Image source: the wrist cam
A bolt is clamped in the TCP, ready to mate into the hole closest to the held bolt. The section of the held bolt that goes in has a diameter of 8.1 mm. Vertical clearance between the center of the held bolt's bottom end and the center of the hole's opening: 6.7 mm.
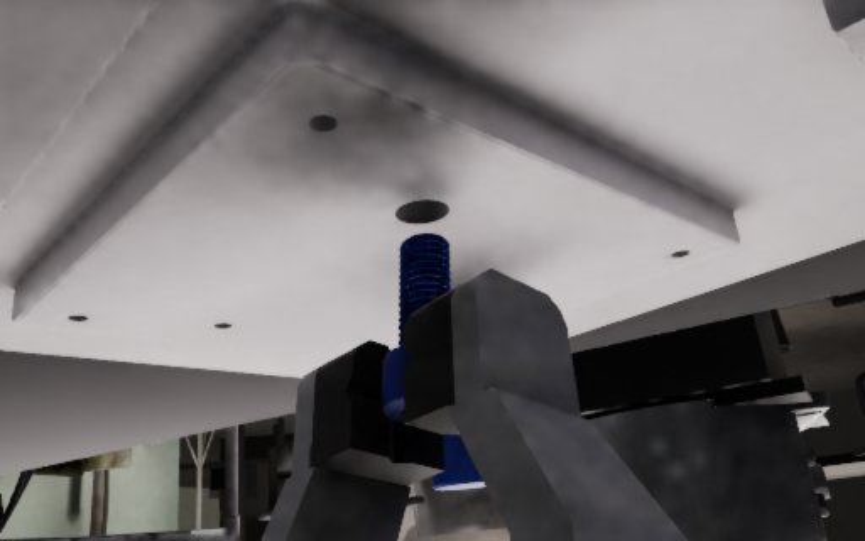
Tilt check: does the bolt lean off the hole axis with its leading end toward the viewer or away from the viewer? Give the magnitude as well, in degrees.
away, 11°
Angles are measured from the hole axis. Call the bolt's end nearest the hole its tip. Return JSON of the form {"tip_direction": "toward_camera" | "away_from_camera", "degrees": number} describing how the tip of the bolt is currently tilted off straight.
{"tip_direction": "away_from_camera", "degrees": 11}
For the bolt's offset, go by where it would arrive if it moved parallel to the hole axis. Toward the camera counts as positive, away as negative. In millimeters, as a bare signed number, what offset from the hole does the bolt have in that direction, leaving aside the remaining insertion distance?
1.8
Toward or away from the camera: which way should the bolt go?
Away from the camera
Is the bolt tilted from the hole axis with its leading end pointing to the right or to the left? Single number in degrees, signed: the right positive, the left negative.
4
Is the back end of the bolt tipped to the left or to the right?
left
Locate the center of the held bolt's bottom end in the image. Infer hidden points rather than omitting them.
[424, 245]
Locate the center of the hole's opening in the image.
[422, 212]
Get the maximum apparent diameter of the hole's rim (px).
53 px
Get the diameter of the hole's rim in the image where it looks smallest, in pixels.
23 px
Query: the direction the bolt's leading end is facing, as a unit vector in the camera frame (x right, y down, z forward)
[-0.01, -0.85, 0.52]
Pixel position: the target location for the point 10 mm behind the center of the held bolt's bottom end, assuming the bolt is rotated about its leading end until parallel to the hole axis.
[430, 303]
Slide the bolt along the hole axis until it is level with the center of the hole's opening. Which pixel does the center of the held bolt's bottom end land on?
[420, 208]
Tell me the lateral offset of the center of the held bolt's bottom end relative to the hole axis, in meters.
0.0018 m
